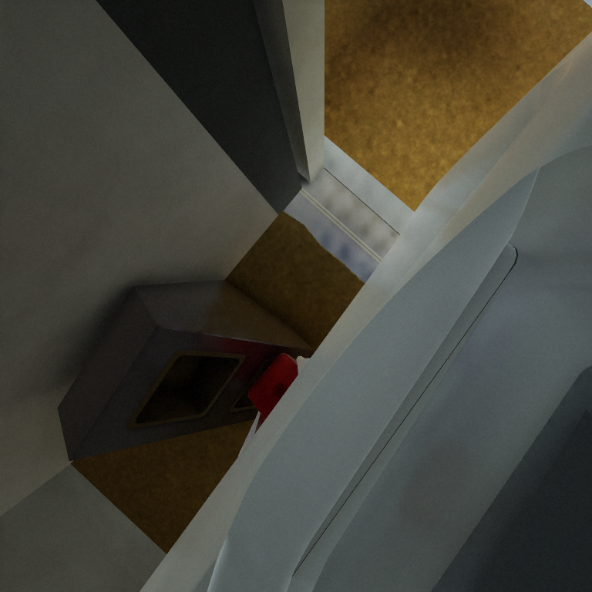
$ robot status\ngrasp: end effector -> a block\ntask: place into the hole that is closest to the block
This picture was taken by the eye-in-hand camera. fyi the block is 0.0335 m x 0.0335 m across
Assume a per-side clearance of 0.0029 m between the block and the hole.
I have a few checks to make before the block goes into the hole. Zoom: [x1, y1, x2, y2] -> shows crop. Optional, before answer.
[200, 300, 320, 420]
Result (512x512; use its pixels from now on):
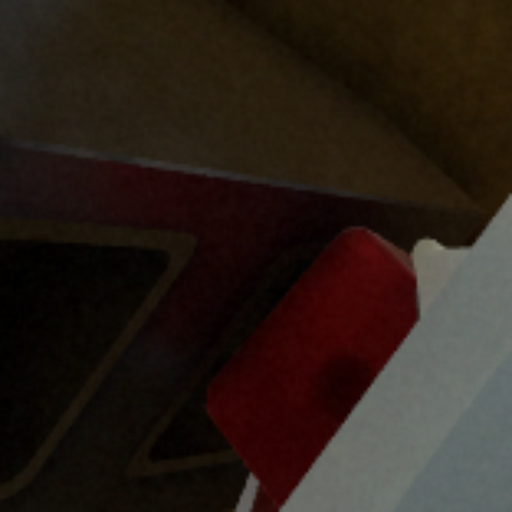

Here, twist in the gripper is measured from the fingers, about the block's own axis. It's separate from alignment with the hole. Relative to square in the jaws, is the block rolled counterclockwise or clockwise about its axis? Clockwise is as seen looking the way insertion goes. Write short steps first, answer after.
Across its leading end, its midline runs from [250, 411] to [394, 244]
Square in the fingers, that would run from [256, 412] to [389, 242]
So it's rolled about 6° clockwise
Answer: clockwise

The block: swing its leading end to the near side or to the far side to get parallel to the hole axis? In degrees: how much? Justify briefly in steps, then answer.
Leading end at [322, 327]
10 mm back along its center line: [363, 373]
If it were straight, that would be at [363, 375]
The difference has a component of 1.6 px to the near side
At about 2.56 px/mm, that's 1.6 / 2.56 = 0.6 mm
Its rear end leans asin(0.6 / 10) = 3° that way, so its leading end points to the far side
Answer: near side, 3°

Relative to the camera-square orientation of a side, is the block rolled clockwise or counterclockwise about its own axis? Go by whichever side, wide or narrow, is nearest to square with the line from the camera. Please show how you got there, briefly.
Across its leading end, its midline runs from [250, 411] to [394, 244]
Square to the camera, that would run from [240, 406] to [401, 251]
So it's rolled about 12° counterclockwise
Answer: counterclockwise

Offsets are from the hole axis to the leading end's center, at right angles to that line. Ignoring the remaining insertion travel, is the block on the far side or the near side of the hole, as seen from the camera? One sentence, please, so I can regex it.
It is on the near side.

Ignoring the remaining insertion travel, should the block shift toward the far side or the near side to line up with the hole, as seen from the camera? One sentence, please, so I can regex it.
It should shift toward the far side.

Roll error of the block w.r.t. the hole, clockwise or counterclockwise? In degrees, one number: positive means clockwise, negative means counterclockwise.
13

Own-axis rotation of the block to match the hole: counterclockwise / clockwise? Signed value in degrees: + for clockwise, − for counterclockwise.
-13
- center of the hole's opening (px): [292, 357]
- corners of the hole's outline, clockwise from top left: [289, 257], [424, 266], [295, 440], [139, 464]
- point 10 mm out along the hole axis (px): [330, 403]
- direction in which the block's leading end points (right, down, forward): [-0.64, -0.50, 0.59]
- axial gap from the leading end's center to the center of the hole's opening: 5.0 mm
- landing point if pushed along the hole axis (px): [303, 304]
